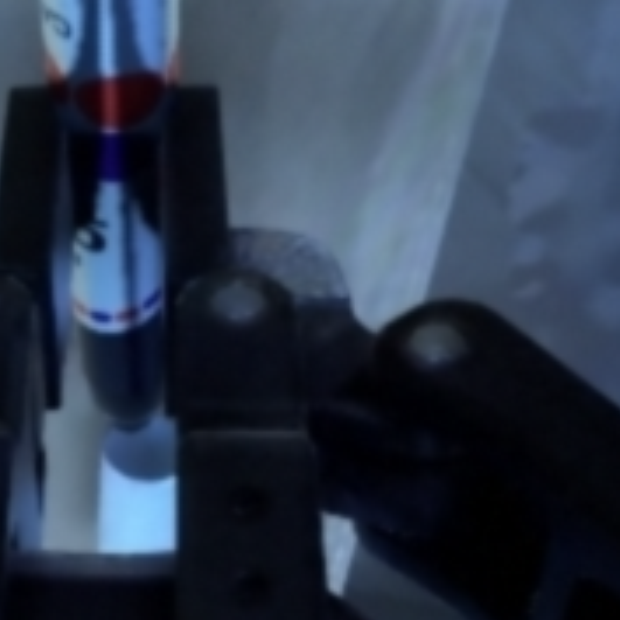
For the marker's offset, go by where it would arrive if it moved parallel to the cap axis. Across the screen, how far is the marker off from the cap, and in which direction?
2.9 mm to the left

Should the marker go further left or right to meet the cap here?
right

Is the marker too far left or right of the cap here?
left

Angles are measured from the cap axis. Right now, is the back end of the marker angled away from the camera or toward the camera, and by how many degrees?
Toward the camera, 14 degrees

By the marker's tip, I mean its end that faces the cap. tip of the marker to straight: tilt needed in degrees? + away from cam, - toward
-14°

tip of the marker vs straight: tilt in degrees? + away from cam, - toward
+14°

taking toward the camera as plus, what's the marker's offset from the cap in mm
-2.3 mm

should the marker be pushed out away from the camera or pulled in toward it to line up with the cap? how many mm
pulled in toward the camera, 2.3 mm

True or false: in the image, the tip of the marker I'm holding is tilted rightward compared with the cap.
True

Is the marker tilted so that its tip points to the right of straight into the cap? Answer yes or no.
yes

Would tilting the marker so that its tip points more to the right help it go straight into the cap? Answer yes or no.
no
